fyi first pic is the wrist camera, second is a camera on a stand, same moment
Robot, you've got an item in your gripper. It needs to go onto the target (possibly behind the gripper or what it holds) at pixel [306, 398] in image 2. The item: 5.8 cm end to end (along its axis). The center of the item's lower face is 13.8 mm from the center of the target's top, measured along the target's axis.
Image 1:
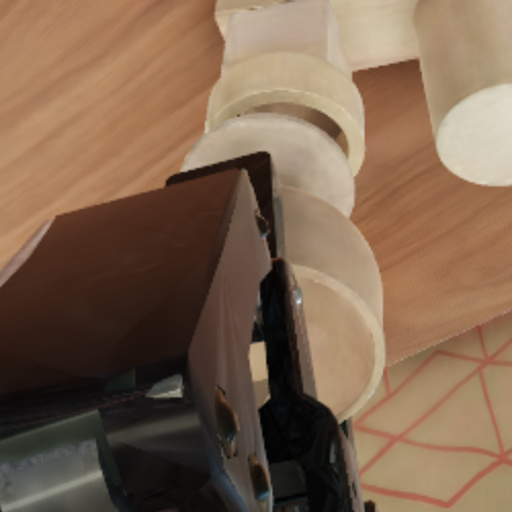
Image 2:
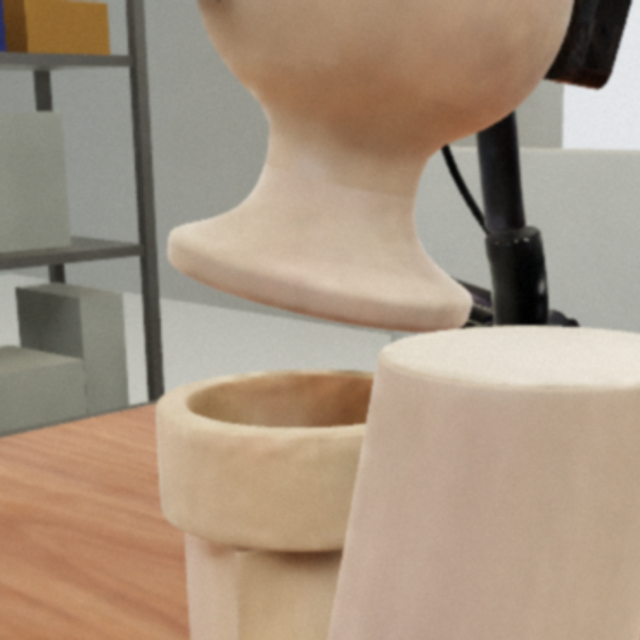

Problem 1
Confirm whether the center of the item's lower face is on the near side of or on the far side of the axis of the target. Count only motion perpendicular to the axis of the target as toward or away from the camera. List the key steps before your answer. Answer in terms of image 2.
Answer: Image 2: leading end at x=317, y=292, target at x=306, y=398
Image 1: leading end at x=266, y=186, target at x=283, y=151
Let g be the gap along the axis, d the offset away from image 2's camera, and s the offset to the right in image 2
s ≈ 1.8 mm
In image 2 it looks 14.3 mm out along the axis: 0.98 g + 0.22 d = 14.3
In image 1 it looks -3.7 mm across the axis (right is positive): -1.0 d + 0.01 s = -3.7
Solving: g = 13.8 mm, d = 3.7 mm
Answer: far side
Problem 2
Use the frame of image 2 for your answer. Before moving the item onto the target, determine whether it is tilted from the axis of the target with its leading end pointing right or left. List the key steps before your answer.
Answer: Leading end at x=317, y=292
30 mm back along its center line: x=365, y=64
If it were straight, that would be at x=313, y=58
The difference has a component of 51.9 px right
At about 7.76 px/mm, that's 51.9 / 7.76 = 6.7 mm
Its rear end leans asin(6.7 / 30) = 13° that way, so its leading end points left
Answer: left
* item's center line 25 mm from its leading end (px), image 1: x=264, y=251
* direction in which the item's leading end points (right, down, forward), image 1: [0.00, -0.54, 0.84]
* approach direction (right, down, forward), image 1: [0.03, -0.71, 0.70]
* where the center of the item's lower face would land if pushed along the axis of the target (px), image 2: x=318, y=391
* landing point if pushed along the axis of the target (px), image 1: x=269, y=146
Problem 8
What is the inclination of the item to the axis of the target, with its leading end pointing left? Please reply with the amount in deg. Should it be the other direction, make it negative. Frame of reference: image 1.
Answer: 1
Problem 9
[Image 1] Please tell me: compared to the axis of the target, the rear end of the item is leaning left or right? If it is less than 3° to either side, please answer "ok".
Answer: ok
